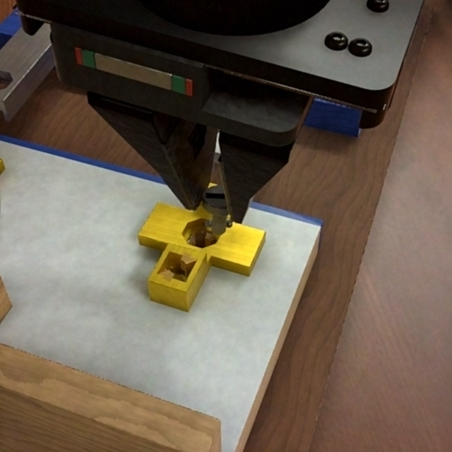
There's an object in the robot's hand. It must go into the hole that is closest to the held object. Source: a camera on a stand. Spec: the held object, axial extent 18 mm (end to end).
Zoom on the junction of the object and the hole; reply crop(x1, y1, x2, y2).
crop(140, 170, 260, 290)
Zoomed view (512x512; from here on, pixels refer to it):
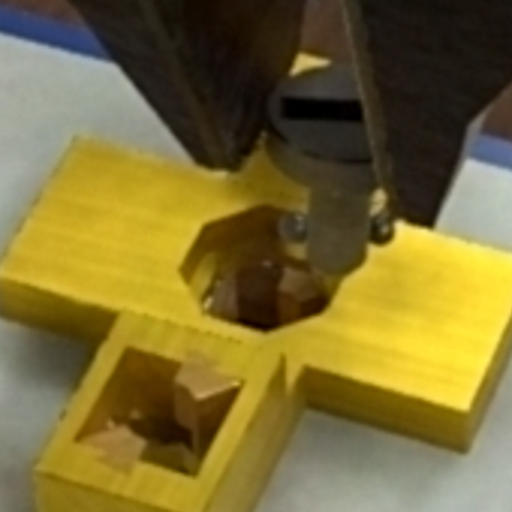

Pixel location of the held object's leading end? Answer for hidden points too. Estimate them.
(335, 265)

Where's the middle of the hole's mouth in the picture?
(264, 267)

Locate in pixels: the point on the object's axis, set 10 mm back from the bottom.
(341, 182)

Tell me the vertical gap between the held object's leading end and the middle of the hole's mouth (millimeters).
3.5

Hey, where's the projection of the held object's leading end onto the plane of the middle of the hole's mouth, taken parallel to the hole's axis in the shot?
(335, 289)

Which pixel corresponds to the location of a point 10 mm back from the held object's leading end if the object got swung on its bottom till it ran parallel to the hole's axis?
(333, 192)

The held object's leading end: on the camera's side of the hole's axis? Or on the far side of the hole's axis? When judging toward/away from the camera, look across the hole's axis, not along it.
camera's side

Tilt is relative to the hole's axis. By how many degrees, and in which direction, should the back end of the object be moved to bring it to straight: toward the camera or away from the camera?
8°, toward the camera

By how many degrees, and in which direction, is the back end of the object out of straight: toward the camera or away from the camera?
8°, away from the camera

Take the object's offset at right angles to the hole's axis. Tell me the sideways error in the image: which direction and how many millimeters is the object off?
Right, 6.7 mm

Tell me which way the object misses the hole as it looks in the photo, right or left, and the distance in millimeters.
Right, 6.7 millimeters

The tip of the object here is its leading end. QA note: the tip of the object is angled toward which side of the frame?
Left

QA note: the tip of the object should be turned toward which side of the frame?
Right
